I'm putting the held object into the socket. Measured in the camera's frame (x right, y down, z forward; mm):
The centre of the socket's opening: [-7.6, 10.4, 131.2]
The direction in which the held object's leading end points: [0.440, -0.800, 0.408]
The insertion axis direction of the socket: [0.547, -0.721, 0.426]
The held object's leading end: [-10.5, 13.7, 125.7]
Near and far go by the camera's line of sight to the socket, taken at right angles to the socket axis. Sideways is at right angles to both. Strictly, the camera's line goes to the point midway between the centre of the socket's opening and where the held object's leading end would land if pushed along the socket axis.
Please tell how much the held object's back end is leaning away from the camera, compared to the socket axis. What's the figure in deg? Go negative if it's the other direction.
1
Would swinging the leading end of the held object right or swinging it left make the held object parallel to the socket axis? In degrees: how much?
right, 8 deg
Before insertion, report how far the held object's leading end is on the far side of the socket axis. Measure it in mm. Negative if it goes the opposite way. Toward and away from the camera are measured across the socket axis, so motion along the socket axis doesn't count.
-3.1
